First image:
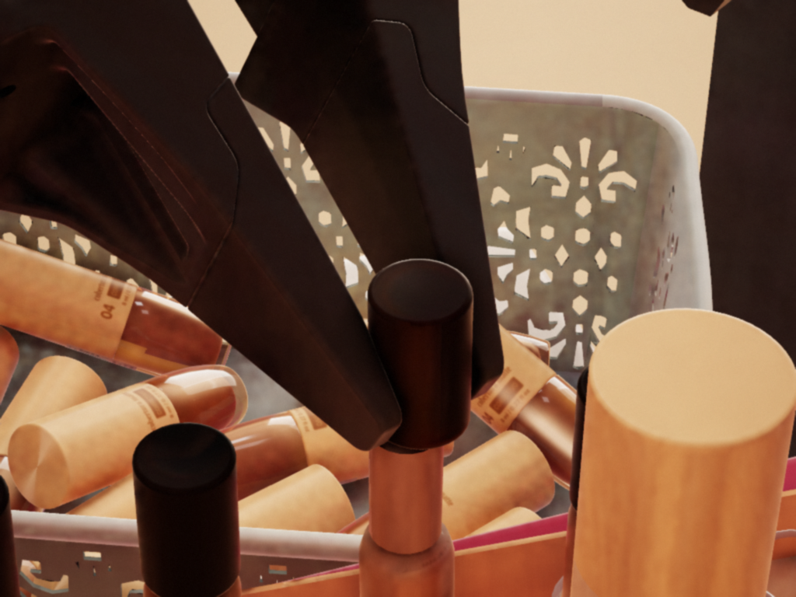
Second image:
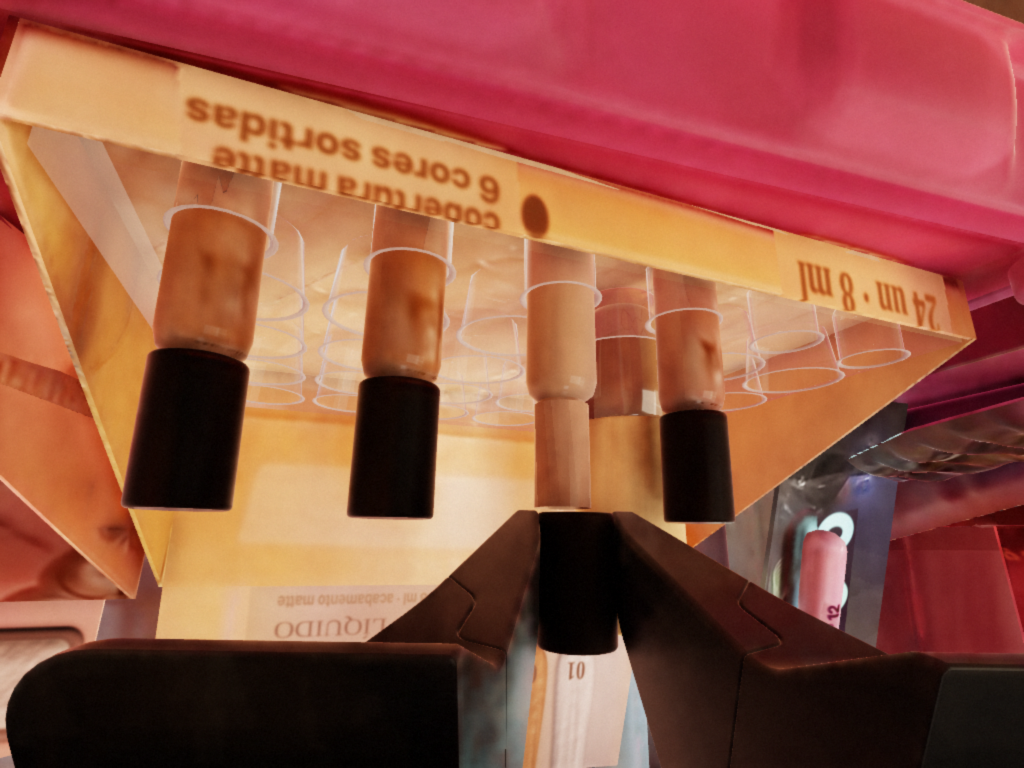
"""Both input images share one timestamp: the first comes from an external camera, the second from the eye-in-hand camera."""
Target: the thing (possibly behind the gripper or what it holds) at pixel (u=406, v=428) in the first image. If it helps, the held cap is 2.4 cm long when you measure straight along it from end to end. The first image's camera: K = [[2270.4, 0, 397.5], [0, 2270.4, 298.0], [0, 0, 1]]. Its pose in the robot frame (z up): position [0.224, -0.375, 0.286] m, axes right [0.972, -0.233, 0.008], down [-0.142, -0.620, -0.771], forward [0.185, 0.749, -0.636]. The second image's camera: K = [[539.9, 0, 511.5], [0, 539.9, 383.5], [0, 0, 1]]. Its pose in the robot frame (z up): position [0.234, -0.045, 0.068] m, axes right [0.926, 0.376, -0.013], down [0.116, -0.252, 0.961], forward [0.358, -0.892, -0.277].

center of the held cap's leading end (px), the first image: [419, 416]
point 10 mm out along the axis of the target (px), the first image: [407, 376]
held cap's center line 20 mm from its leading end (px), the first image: [422, 311]
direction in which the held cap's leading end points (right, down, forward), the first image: [-0.01, 0.77, 0.64]
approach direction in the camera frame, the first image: [-0.01, 0.77, 0.64]
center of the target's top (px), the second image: [562, 508]
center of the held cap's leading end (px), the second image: [575, 512]
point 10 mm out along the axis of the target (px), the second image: [563, 562]
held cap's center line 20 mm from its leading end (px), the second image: [577, 625]
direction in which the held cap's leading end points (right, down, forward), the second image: [0.01, -0.96, 0.27]
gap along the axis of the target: 0.0009 m
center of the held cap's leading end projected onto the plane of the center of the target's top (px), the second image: [575, 508]
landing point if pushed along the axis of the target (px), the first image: [419, 420]

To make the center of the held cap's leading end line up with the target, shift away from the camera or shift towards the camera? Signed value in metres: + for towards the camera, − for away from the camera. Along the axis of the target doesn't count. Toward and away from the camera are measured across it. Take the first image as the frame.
0.0016

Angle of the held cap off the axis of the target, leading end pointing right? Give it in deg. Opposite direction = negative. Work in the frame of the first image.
0
